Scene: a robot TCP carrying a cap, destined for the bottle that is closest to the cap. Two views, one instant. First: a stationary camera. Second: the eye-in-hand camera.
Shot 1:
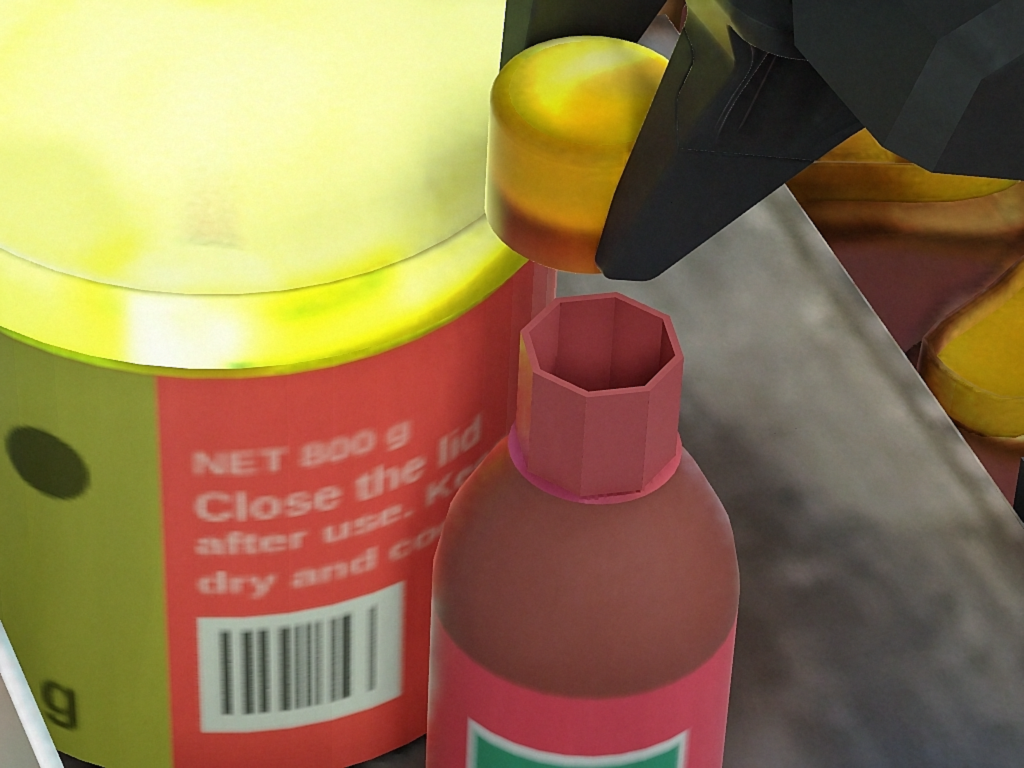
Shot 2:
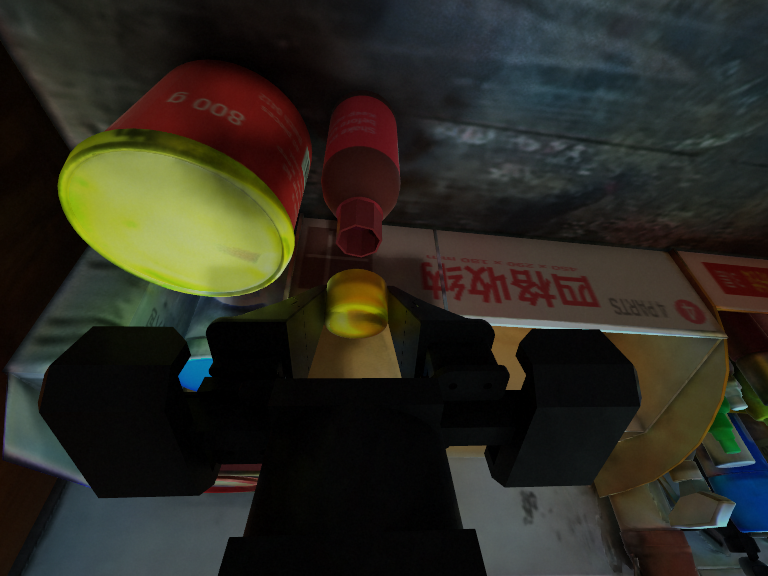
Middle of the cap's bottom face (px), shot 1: [585, 216]
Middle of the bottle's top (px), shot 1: [601, 343]
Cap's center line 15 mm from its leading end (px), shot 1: [589, 147]
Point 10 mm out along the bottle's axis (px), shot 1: [604, 299]
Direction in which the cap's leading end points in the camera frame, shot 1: [-0.04, 0.75, 0.67]
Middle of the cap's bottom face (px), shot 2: [357, 285]
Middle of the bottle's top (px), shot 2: [358, 241]
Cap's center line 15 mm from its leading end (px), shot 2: [356, 307]
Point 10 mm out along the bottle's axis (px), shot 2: [358, 253]
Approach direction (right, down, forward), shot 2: [-0.01, -0.80, 0.60]
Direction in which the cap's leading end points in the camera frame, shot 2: [-0.02, -0.80, 0.60]
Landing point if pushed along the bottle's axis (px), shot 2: [358, 247]
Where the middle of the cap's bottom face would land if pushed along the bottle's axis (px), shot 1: [576, 351]
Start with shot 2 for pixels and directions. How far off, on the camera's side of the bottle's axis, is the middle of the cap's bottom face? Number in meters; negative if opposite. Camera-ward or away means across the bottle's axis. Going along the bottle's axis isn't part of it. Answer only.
-0.0050
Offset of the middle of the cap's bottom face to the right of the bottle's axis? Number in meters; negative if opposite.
0.0002
